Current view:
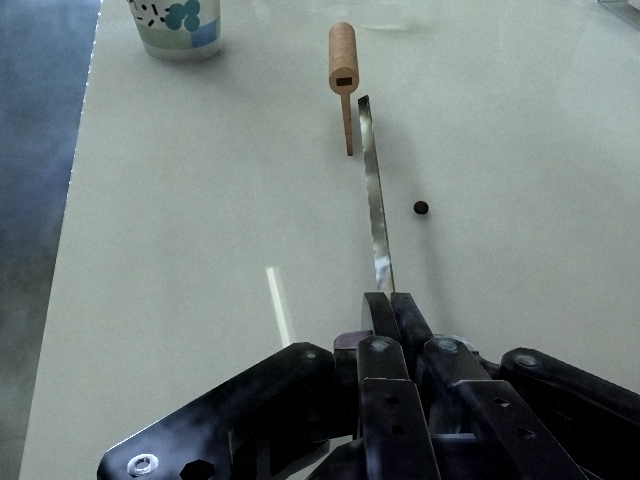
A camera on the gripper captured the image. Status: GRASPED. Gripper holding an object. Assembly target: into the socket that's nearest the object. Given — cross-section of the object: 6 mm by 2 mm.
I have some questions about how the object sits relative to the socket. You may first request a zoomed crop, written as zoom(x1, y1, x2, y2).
zoom(290, 60, 390, 160)
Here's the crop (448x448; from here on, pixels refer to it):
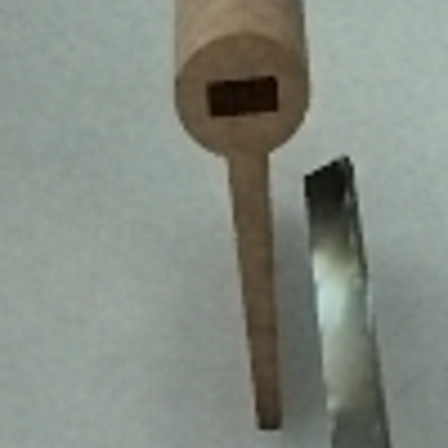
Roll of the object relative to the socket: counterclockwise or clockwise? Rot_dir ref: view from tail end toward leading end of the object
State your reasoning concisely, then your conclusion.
Across its leading end, its midline runs from (306, 183) to (349, 159)
Matched to the socket, that would run from (303, 174) to (352, 169)
So it's rolled about 26° counterclockwise
So: counterclockwise
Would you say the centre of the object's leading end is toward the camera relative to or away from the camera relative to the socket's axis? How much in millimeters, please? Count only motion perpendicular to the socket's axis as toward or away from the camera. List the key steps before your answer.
Leading end at (328, 171), socket at (242, 97)
Gap along the axis ≈ 7.3 mm
Pushed straight in, it lands at (325, 141)
Its miss has a component of 52.4 px away from the camera
Scale that way ≈ 7.46 px/mm
Offset = 52.4 / 7.46 = 7.0 mm
So: 7.0 mm away
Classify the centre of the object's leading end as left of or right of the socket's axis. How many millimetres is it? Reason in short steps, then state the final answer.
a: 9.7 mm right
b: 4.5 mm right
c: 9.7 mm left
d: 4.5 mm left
Leading end at (328, 171), socket at (242, 97)
Gap along the axis ≈ 7.3 mm
Pushed straight in, it lands at (325, 141)
Its miss has a component of 79.1 px right
Scale that way ≈ 8.14 px/mm
Offset = 79.1 / 8.14 = 9.7 mm
So: a
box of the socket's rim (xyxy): [205, 75, 279, 118]
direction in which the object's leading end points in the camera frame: [0.00, -0.72, 0.69]
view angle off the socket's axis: 28°
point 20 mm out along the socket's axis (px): (246, 182)
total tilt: 1°
